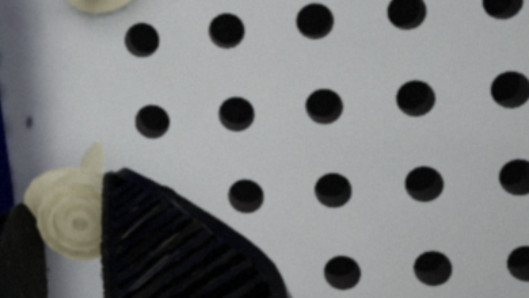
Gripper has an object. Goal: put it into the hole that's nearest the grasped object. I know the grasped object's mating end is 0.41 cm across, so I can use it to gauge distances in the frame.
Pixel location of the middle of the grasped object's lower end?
(98, 138)
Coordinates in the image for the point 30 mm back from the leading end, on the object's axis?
(84, 202)
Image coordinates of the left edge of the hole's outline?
(134, 121)
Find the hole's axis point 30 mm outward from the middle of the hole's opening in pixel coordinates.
(140, 144)
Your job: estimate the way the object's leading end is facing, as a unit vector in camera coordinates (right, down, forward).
[0.14, -0.32, 0.94]
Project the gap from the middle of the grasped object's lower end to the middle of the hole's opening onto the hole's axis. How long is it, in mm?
Unclear from nearly end-on: probably 47 to 76 mm. A side view would settle it.
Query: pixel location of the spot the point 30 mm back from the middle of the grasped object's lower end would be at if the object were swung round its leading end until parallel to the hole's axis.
(73, 171)
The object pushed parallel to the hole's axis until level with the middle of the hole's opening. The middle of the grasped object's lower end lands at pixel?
(132, 93)
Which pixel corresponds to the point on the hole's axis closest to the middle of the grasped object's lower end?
(123, 175)
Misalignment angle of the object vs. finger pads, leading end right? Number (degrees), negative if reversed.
0
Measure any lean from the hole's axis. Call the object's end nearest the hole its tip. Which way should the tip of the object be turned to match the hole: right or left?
Right
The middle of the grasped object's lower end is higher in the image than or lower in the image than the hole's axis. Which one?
higher
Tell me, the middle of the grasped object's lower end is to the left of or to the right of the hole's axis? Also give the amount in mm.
left, 6.0 mm
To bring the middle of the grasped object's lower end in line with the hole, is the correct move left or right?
right
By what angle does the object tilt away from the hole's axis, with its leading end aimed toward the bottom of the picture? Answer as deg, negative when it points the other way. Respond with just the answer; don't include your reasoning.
-12
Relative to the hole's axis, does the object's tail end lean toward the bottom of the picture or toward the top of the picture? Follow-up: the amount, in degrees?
down, 12°
